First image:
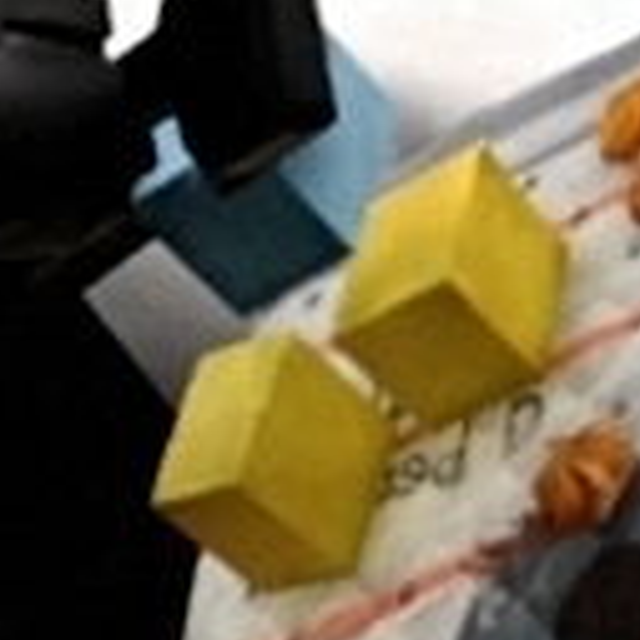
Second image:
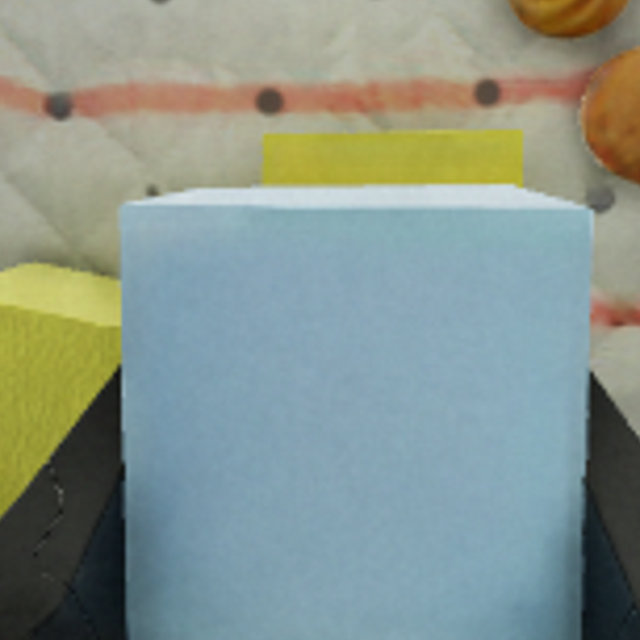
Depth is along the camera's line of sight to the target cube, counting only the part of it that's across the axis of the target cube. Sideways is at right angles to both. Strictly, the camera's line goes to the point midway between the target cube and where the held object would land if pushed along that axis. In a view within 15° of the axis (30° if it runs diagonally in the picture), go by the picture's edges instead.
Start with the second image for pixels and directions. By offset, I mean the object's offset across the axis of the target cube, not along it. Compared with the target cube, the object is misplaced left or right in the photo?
Left

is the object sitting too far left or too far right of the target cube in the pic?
too far left

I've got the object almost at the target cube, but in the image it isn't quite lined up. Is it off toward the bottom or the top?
bottom
